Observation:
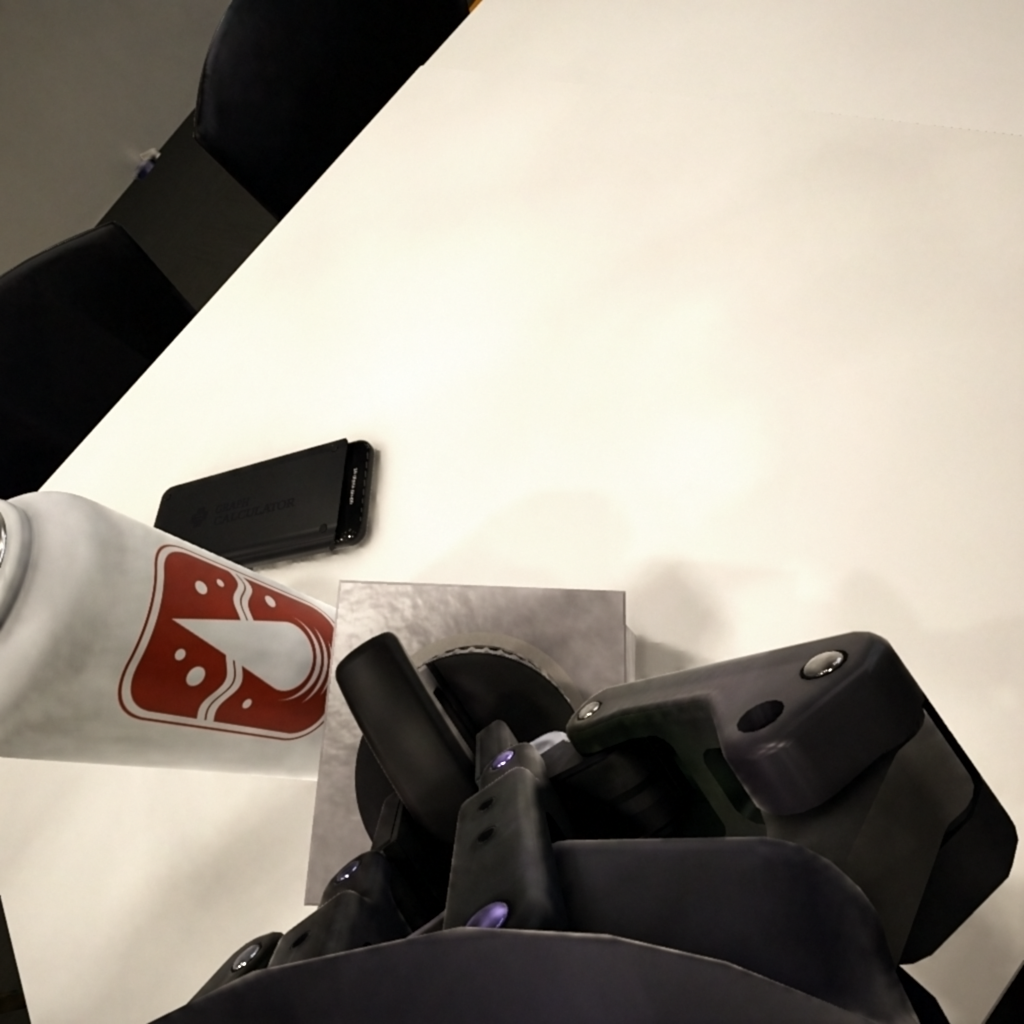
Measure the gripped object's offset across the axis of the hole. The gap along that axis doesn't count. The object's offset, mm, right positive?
-0.8 mm
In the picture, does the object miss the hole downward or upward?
It misses upward in the picture.
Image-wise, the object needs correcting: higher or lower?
Lower
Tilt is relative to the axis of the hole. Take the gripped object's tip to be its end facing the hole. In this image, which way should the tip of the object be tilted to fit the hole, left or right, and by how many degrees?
Right, 2 degrees
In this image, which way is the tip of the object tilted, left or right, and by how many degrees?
Left, 2 degrees
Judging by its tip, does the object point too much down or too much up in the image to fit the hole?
up
